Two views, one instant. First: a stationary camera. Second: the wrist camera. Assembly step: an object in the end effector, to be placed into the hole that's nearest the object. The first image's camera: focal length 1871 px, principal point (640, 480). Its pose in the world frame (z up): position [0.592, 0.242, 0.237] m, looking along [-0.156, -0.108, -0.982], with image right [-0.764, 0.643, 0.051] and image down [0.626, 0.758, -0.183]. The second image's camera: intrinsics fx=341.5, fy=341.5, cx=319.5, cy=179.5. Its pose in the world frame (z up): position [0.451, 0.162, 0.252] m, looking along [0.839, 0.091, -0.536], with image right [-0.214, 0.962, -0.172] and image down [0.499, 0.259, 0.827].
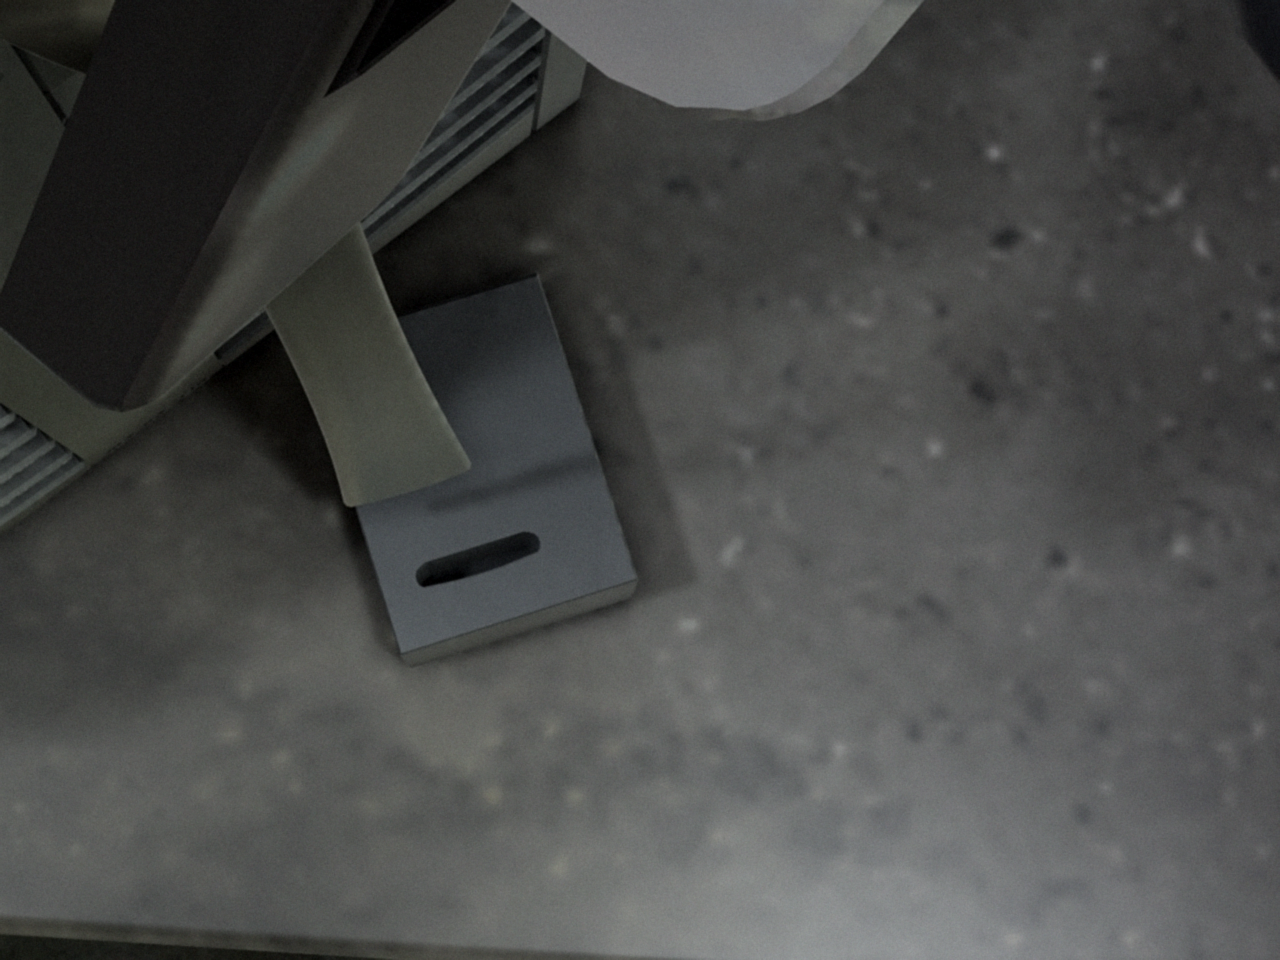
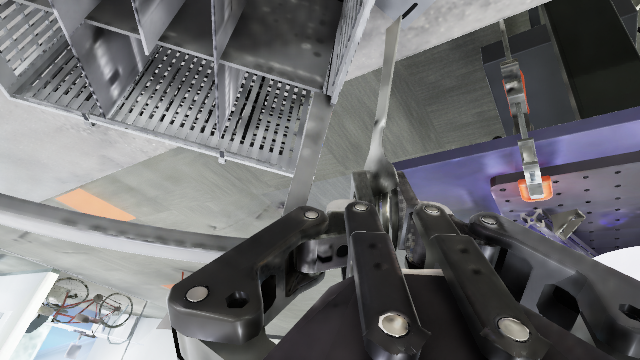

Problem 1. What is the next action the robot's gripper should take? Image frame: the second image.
Shift the object 9.3 mm right and 1.7 mm to the far side. Then slide it straight in.
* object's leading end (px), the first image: (408, 483)
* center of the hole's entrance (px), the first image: (478, 559)
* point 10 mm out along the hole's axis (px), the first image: (475, 547)
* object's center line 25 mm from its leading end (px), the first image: (388, 443)
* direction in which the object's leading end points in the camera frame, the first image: [-0.05, 0.16, 0.99]
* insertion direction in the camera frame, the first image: [-0.05, 0.18, 0.98]
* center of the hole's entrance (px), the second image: (408, 11)
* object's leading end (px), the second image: (394, 22)
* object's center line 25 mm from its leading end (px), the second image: (392, 46)
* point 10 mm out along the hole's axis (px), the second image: (408, 19)
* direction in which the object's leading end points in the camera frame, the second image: [0.16, -0.84, 0.52]
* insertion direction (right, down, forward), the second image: [0.17, -0.83, 0.54]
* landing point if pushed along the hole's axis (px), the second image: (395, 9)
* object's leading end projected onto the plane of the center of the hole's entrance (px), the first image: (417, 507)
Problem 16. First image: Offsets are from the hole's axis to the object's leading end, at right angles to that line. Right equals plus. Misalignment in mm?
-7.2 mm
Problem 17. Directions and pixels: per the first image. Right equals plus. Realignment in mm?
7.2 mm
